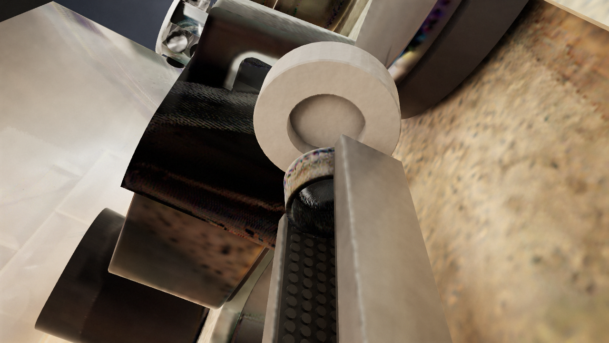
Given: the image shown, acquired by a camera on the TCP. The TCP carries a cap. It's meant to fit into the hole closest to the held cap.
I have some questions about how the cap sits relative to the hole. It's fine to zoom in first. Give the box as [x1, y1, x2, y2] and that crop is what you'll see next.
[250, 40, 430, 220]
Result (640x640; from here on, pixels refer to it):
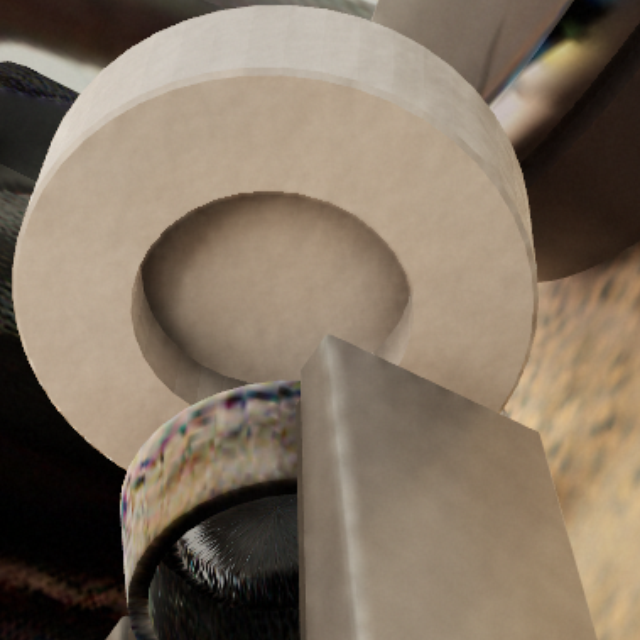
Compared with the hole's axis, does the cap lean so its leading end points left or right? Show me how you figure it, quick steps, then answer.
Leading end at (274, 490)
10 mm back along its center line: (287, 568)
If it were straight, that would be at (267, 561)
The difference has a component of 20.5 px right
At about 11.14 px/mm, that's 20.5 / 11.14 = 1.8 mm
Its tail end leans asin(1.8 / 10) = 10° that way, so its leading end points left
=> Left
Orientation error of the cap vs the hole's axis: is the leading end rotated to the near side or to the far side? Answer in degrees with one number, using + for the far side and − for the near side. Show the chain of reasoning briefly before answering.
If it were straight, the cap would be seen about 40° from end-on
It's seen about 45° from end-on
Its tail end leans 45 - 40 = 5° to the far side, so its leading end points to the near side
=> -5
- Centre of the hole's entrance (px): (270, 316)
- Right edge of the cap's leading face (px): (427, 487)
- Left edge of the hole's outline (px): (129, 301)
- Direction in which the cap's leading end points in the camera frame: [-0.08, -0.69, 0.72]
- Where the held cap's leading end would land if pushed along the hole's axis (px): (291, 321)
